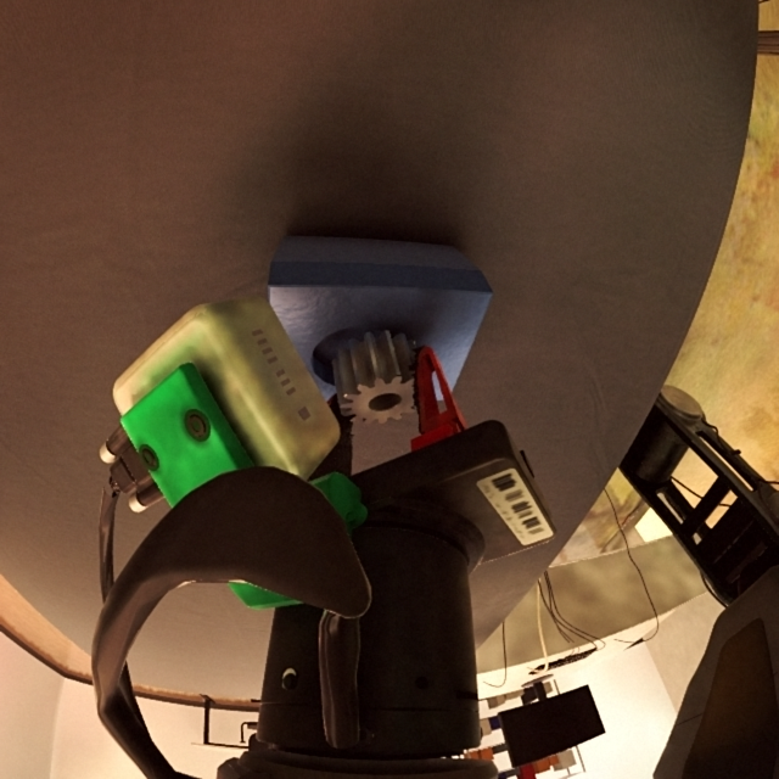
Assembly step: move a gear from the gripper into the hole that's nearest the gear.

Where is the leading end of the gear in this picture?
(375, 358)
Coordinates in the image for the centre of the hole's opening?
(354, 360)
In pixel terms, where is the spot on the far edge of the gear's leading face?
(377, 381)
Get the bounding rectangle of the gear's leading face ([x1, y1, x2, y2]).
[332, 329, 417, 382]
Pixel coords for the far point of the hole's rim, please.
(360, 387)
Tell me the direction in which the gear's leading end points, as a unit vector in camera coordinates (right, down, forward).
[-0.20, -0.84, 0.51]
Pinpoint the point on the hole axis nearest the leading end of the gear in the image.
(355, 365)
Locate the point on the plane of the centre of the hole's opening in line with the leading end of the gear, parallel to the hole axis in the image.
(373, 352)
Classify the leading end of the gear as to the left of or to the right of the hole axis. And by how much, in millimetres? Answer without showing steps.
right, 9.9 mm
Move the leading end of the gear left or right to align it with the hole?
left
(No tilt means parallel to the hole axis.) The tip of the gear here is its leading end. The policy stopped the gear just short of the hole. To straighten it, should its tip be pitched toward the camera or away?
Its tip should be pitched away from the camera.
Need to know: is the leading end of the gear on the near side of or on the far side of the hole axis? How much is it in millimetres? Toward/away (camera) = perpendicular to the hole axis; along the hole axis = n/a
near side, 3.2 mm
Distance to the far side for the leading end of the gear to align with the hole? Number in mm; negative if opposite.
+3.2
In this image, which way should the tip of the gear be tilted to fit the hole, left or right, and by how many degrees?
Right, 3 degrees
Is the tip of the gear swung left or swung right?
It's swung left.
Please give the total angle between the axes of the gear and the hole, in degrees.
8°
